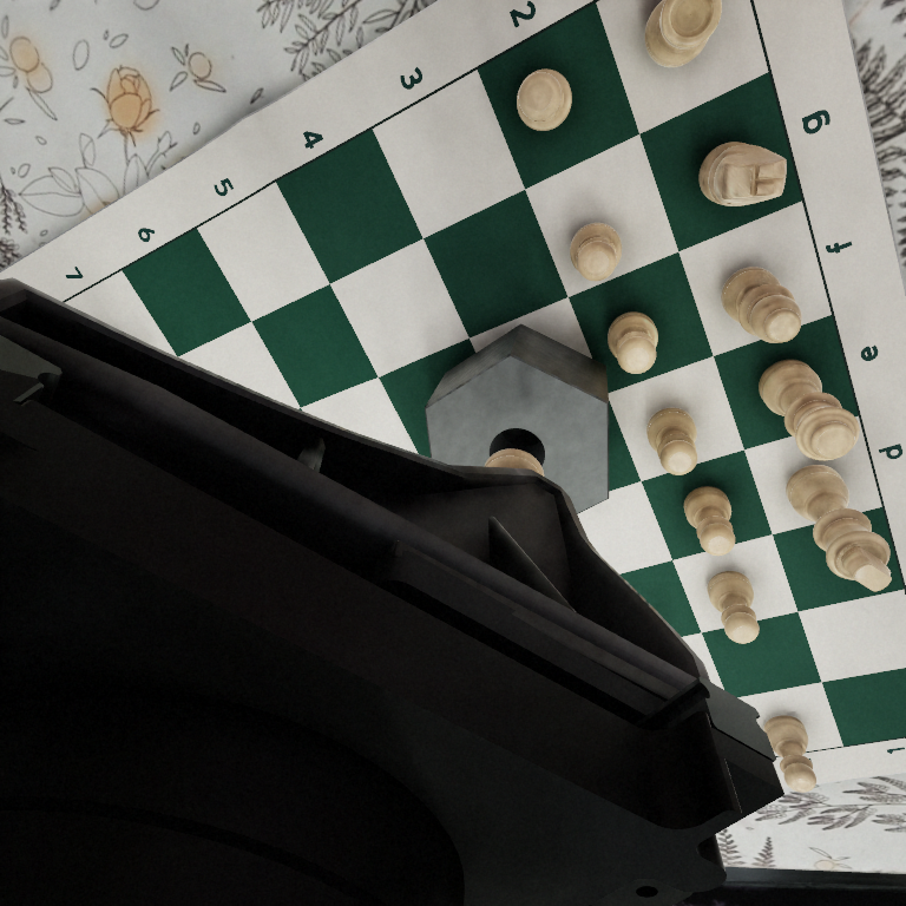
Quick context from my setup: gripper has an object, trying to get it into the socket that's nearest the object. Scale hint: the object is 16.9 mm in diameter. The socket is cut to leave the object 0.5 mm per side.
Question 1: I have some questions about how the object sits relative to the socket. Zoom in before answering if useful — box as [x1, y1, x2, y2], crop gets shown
[370, 350, 590, 570]
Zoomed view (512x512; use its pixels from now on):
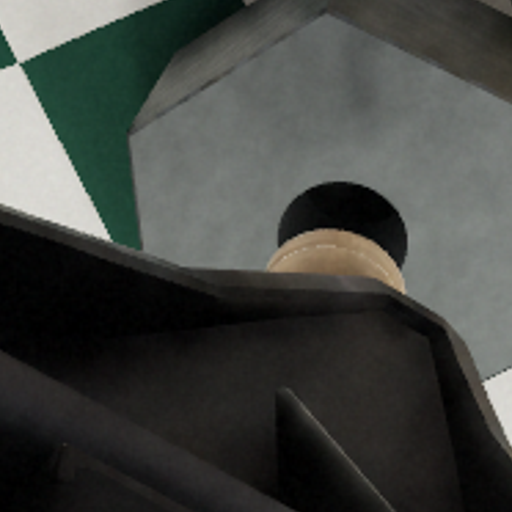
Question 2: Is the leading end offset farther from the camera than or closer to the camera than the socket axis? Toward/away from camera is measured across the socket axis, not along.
closer
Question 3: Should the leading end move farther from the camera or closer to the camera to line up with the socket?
farther
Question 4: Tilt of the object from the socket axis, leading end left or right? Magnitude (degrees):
0°
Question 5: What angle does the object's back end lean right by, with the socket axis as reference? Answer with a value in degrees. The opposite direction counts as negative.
0
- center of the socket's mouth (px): (341, 241)
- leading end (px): (333, 292)
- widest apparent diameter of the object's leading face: 144 px
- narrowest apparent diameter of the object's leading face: 125 px
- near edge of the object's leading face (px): (347, 229)
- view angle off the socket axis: 26°
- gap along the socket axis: 29.7 mm
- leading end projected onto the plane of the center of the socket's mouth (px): (355, 192)
